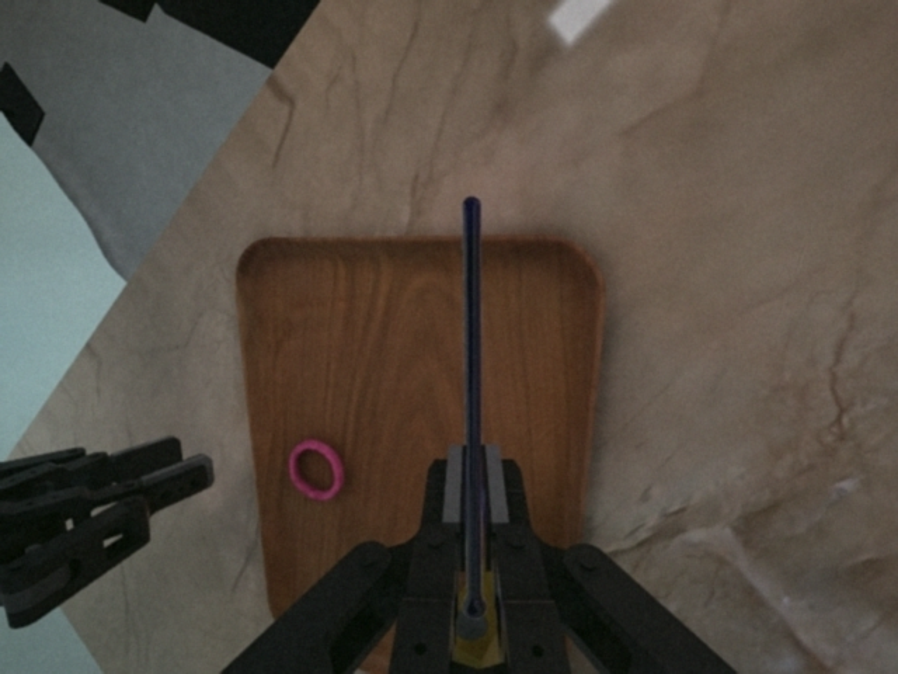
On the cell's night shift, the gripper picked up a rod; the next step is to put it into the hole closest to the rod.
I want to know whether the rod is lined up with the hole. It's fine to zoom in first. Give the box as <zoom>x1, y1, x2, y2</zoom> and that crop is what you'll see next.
<zoom>380, 474, 580, 674</zoom>
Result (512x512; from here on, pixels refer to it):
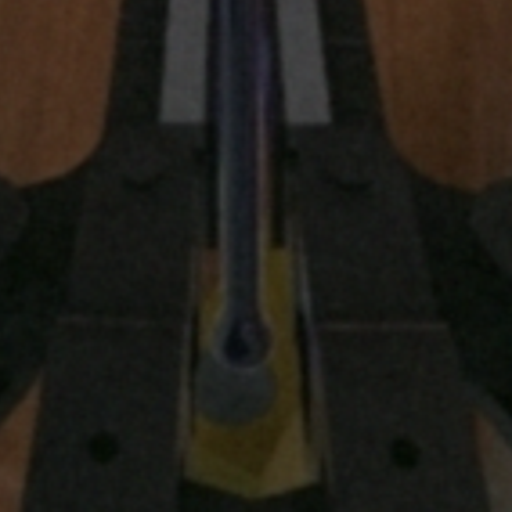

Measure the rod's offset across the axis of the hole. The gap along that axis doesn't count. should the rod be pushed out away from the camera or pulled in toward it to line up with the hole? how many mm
pushed out away from the camera, 9.1 mm

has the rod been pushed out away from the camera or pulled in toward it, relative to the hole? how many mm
pulled in toward the camera, 9.1 mm

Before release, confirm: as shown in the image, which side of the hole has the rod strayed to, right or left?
Right

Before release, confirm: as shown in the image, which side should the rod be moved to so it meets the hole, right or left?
Left

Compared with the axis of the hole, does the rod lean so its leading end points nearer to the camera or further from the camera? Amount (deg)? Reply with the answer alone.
0°

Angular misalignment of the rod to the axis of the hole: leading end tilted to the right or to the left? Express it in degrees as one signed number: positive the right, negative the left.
2

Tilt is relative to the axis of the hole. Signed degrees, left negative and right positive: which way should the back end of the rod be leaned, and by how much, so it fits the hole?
+2°

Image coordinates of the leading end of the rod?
(242, 357)

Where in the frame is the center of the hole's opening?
(229, 383)

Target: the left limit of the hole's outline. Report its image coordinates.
(186, 379)

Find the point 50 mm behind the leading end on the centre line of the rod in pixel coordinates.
(240, 74)

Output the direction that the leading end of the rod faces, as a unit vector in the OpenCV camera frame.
[0.02, 0.98, 0.21]

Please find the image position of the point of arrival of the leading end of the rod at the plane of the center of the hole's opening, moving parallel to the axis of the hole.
(239, 434)

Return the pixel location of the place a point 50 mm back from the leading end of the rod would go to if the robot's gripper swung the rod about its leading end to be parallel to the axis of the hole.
(253, 76)

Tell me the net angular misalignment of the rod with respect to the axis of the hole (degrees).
2°

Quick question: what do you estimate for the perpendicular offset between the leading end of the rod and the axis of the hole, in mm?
9.3 mm
